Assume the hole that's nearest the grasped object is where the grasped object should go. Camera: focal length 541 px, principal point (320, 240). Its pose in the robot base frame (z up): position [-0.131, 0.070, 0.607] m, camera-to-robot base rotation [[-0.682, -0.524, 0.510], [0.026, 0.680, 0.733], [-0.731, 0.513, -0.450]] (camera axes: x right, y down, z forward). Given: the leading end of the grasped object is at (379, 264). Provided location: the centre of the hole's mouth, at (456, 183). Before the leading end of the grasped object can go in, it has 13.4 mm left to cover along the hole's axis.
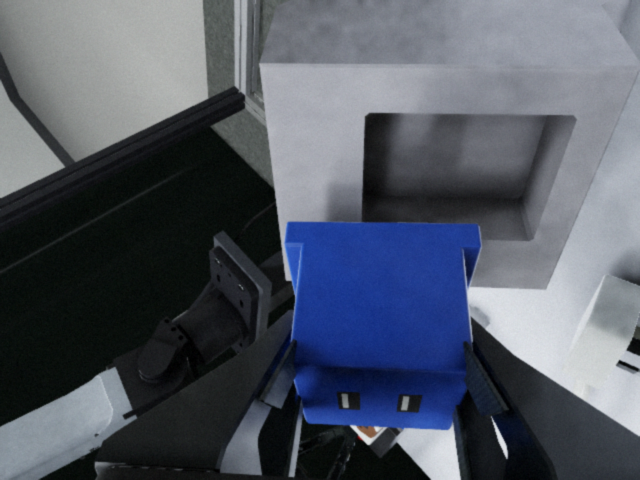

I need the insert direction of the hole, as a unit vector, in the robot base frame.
[0.68, 0.02, -0.73]
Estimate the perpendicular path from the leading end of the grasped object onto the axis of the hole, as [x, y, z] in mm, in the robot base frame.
[-15.7, -22.8, -15.0]
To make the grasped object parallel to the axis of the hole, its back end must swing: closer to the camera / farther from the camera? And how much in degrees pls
closer, 8 degrees
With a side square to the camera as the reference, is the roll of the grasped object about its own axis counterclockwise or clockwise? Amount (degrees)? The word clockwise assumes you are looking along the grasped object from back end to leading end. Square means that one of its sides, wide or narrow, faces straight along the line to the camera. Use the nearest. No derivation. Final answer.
clockwise, 1 degree
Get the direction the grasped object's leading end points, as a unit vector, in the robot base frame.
[0.67, -0.13, -0.73]
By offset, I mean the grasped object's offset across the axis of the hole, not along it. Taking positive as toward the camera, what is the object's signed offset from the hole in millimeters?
-19.2 mm
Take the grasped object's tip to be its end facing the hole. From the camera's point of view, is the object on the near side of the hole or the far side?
The far side.
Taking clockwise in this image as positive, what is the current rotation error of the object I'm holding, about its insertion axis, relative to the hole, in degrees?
-2°
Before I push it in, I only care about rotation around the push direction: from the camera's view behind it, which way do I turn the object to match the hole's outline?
Clockwise
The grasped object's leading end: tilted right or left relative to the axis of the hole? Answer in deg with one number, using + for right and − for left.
1
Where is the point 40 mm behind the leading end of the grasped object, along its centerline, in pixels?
(378, 387)
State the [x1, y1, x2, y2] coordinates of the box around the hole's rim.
[361, 112, 578, 241]
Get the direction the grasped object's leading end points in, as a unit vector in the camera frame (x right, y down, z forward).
[0.07, -0.81, 0.58]
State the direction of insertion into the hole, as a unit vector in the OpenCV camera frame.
[0.07, -0.72, 0.69]
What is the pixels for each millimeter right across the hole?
3.5
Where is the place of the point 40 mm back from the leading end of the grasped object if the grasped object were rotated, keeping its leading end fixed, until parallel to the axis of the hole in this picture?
(380, 378)
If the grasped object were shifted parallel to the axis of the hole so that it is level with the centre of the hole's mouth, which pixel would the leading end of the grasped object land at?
(379, 234)
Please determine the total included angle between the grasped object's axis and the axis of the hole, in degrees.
8 degrees
